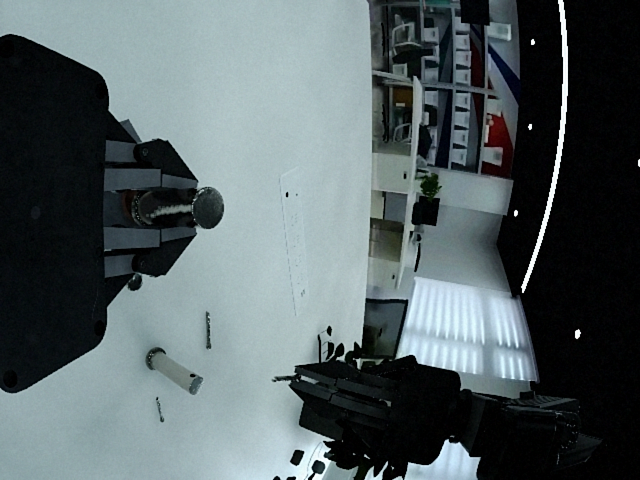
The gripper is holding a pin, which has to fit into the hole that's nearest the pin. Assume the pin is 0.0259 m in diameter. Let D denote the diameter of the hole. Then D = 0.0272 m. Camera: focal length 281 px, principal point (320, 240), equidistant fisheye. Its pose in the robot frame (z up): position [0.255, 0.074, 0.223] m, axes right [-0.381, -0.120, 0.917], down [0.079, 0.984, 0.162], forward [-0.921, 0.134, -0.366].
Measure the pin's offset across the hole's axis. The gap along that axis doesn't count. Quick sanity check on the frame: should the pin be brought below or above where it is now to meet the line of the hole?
Above

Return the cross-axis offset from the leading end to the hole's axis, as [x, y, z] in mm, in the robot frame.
[-2.9, -4.5, 0.0]

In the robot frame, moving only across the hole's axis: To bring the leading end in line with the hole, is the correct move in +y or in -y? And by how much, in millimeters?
5 mm -y

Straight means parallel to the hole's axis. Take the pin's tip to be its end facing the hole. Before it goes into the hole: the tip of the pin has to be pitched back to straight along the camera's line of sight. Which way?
Toward the lens

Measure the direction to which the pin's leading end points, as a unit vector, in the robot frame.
[-0.11, 0.08, -0.99]

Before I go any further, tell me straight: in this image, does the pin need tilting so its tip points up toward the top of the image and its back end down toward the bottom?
Yes

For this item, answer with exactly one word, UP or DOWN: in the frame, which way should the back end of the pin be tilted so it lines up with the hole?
DOWN

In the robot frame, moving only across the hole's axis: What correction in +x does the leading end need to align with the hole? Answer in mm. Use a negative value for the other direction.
-3
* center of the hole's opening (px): (142, 199)
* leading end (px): (148, 207)
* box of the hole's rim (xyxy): [125, 178, 158, 219]
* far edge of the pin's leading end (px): (164, 209)
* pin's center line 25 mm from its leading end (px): (167, 207)
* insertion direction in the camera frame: [-0.92, -0.16, 0.37]
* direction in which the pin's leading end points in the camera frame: [-0.87, -0.09, 0.48]
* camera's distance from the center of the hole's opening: 20.0 cm
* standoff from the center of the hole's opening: 13 mm
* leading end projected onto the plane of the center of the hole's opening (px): (138, 205)
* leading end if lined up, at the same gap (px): (152, 200)
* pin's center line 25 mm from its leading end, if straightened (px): (170, 211)
